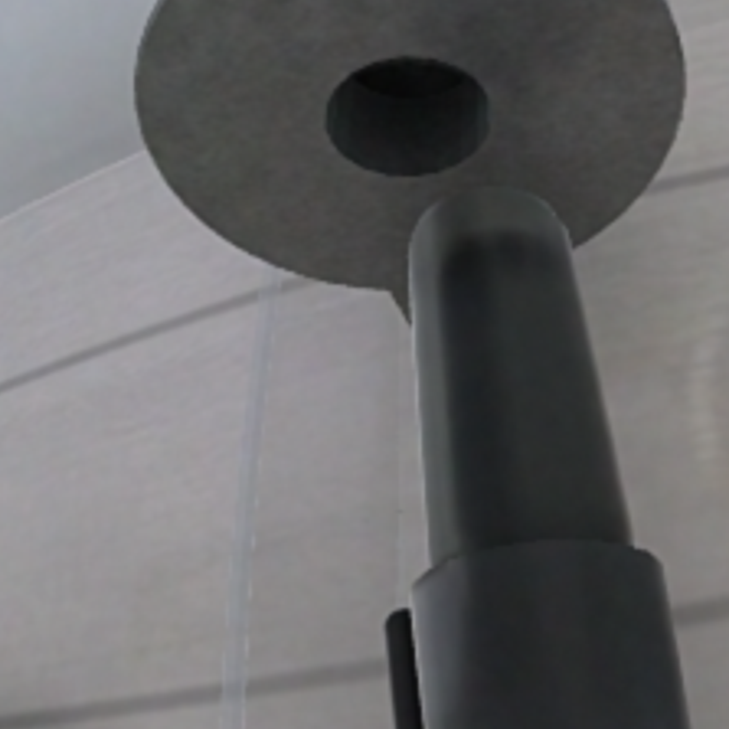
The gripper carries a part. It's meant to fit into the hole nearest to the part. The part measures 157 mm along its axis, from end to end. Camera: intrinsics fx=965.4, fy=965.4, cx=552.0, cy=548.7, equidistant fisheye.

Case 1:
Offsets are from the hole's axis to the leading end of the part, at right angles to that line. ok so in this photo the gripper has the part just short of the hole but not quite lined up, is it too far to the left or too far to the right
too far to the right

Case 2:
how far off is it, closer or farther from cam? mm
farther, 3 mm

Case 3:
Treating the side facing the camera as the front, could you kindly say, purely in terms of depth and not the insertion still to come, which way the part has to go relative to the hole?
Toward the front

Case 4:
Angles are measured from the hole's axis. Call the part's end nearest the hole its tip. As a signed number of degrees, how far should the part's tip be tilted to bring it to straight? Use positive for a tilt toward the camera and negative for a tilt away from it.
-2.6°

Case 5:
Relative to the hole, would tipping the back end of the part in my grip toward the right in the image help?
No

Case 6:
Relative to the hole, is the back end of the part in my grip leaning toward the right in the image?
Yes

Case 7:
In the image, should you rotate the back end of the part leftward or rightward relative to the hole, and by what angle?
Leftward, 4.2°
